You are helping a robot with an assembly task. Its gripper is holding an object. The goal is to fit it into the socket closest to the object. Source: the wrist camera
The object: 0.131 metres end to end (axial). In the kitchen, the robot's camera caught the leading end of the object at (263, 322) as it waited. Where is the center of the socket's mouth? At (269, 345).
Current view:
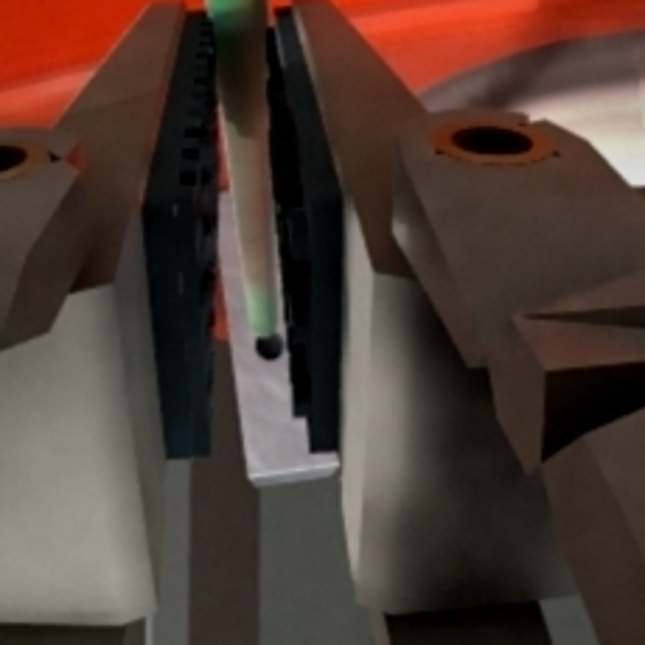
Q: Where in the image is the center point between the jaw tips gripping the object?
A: (241, 91)

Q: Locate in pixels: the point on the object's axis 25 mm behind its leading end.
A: (260, 288)

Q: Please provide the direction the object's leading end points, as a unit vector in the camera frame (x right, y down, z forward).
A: [0.04, 0.35, 0.93]

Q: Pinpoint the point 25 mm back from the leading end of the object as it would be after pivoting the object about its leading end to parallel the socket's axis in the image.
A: (260, 296)

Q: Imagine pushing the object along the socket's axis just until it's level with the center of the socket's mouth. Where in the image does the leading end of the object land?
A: (265, 344)

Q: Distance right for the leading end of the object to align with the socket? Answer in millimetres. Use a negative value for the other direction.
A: 1

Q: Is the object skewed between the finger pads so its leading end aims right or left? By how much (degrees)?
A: right, 1 degree

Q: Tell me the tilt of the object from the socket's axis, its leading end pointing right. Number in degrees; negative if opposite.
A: 0

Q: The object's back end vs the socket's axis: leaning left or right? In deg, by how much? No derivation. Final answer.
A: 0 degrees

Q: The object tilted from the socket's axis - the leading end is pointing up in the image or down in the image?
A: down

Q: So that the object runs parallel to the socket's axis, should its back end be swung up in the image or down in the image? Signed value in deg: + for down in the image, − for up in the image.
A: 4
